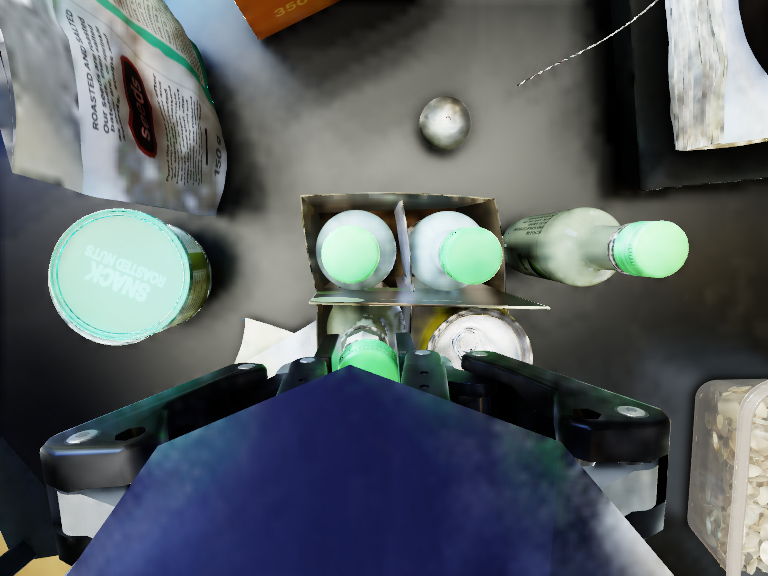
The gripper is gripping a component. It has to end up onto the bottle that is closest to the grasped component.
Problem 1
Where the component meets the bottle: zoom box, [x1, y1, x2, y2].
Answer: [300, 310, 420, 430]
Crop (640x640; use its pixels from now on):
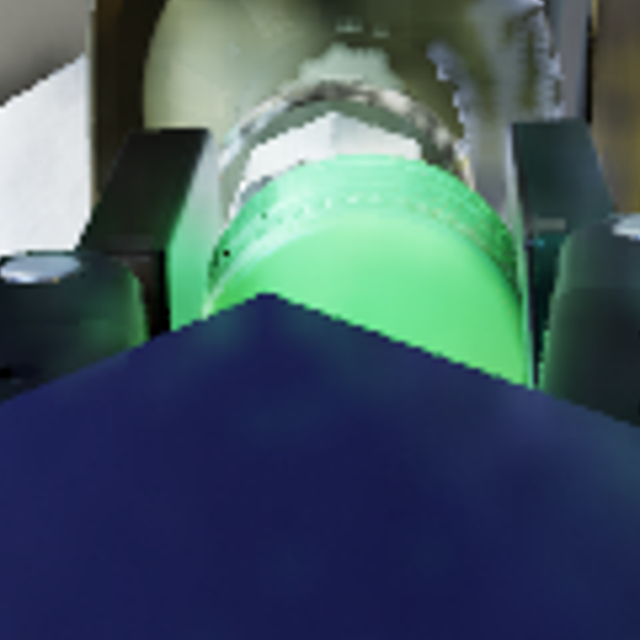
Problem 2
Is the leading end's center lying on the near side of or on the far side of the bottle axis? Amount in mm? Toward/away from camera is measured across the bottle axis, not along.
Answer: 0.4 mm to the near side
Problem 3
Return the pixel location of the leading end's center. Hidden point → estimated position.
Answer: (367, 309)
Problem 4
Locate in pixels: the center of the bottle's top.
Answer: (334, 265)
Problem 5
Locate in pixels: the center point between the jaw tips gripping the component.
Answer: (367, 259)
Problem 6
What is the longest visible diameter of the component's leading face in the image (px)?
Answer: 324
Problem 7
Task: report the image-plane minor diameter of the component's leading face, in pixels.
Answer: 313
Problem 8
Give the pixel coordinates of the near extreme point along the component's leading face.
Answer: (380, 150)
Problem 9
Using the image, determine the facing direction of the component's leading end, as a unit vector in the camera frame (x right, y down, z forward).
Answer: [-0.03, -0.11, 0.99]
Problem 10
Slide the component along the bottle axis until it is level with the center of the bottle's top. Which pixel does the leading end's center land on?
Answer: (369, 263)
